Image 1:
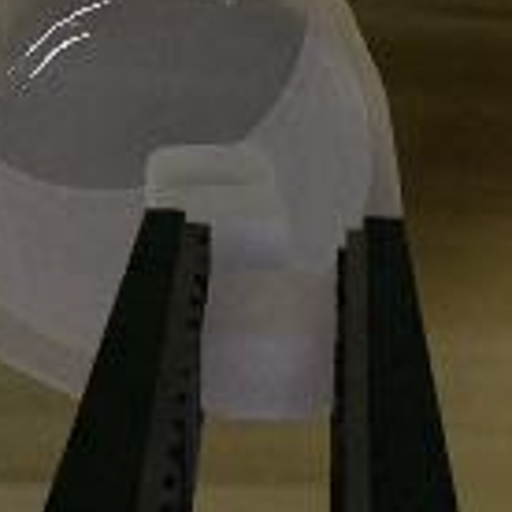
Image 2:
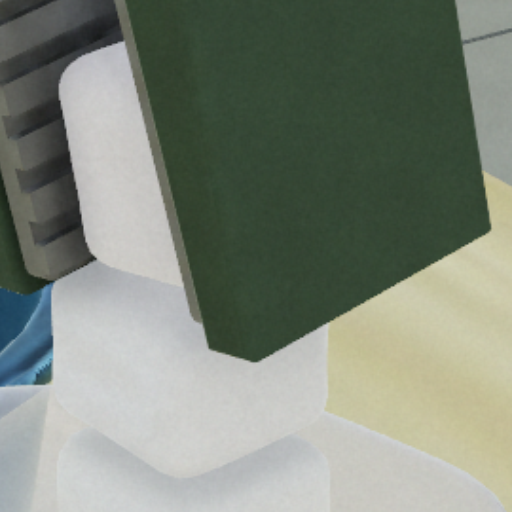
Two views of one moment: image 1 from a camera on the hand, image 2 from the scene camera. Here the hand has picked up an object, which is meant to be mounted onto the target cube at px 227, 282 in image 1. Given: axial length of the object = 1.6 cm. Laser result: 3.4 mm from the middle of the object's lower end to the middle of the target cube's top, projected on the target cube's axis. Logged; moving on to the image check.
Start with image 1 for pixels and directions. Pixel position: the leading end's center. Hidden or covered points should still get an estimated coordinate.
[272, 308]
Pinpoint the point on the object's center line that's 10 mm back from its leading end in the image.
[269, 352]
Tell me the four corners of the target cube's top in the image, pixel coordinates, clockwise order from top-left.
[167, 230], [289, 223], [285, 332], [166, 340]
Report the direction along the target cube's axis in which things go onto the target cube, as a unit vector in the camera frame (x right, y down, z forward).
[-0.23, -0.37, 0.90]
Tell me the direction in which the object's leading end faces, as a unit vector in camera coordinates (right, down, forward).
[-0.01, -0.41, 0.91]
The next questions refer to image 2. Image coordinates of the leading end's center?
[212, 262]
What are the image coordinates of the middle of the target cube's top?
[189, 270]
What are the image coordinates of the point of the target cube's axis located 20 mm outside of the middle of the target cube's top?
[192, 23]
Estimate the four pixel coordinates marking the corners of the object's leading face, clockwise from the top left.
[81, 272], [207, 219], [346, 252], [217, 309]
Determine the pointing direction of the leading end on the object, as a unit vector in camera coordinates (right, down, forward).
[0.18, 0.95, 0.24]
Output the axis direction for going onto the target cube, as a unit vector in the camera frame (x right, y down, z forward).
[0.02, 0.92, 0.39]
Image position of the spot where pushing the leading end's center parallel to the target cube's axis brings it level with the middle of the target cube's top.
[211, 303]
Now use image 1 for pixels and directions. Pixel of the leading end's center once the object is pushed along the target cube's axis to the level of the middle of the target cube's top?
[267, 295]
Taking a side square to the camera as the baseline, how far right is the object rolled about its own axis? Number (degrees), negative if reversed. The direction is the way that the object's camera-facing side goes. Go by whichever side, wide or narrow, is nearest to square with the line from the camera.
-2
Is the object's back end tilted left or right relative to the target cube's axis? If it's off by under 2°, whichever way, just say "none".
left
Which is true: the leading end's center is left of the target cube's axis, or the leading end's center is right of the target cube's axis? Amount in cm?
right, 0.41 cm
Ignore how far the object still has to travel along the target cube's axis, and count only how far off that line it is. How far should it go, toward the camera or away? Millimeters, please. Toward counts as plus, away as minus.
+3.6 mm
